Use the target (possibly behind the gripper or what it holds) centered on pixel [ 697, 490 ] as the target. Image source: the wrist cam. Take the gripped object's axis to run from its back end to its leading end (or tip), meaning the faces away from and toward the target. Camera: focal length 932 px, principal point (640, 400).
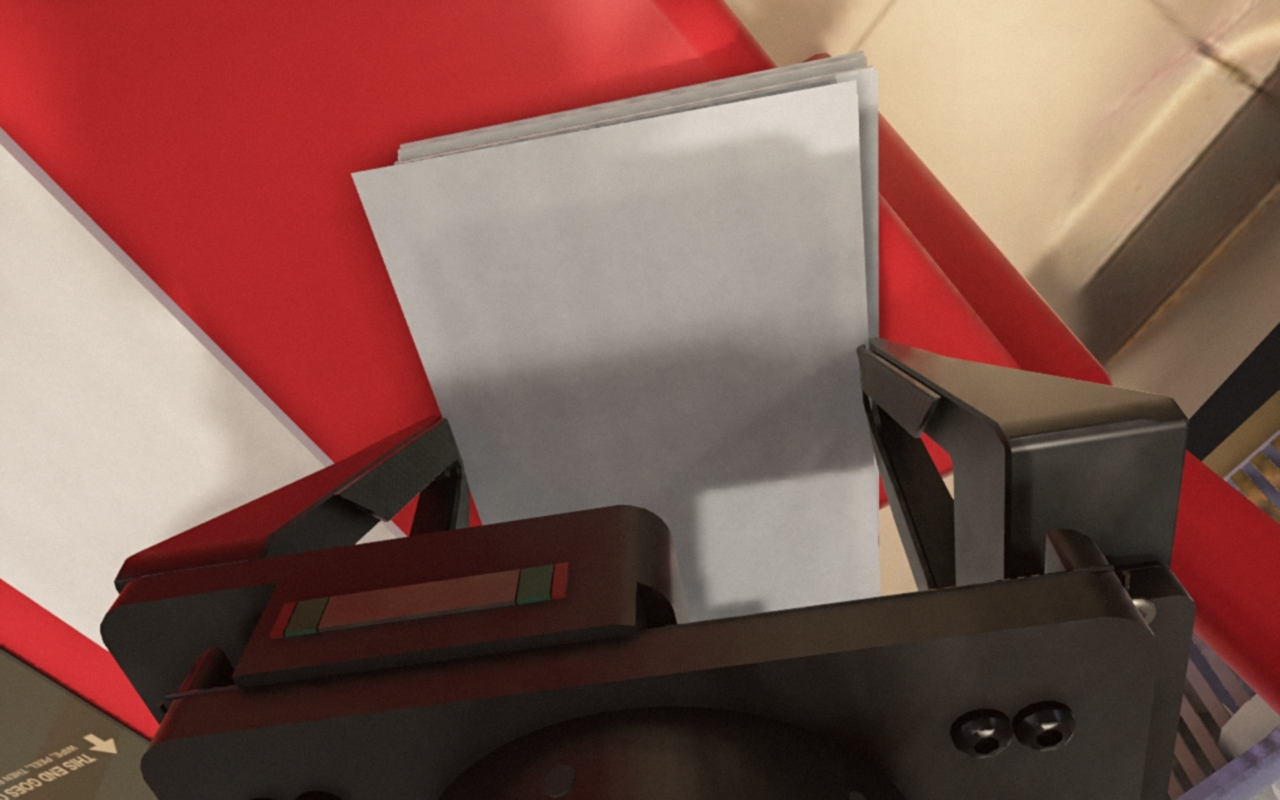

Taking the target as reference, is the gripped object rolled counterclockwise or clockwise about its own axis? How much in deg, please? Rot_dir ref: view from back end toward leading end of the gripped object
0°

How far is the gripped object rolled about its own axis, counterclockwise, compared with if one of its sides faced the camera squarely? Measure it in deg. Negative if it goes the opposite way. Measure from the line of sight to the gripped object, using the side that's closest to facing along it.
5

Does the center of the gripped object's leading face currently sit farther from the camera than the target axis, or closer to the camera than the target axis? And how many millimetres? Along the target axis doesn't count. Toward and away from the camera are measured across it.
Farther, 1.2 mm

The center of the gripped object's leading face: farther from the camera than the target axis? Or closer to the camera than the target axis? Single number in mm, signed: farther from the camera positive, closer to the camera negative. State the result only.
1.2

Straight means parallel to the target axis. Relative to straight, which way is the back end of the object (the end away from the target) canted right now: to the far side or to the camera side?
Camera side

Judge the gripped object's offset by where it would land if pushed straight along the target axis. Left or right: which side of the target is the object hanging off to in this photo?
left

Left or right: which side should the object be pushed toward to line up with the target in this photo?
right

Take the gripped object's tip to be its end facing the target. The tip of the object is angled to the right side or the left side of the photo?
It is angled to the right side.
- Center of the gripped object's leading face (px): (678, 527)
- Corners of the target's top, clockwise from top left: (390, 168), (881, 68), (881, 683), (587, 743)
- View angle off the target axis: 43°
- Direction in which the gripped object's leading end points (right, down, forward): [-0.01, -0.57, 0.82]
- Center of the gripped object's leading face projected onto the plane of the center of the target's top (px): (672, 500)
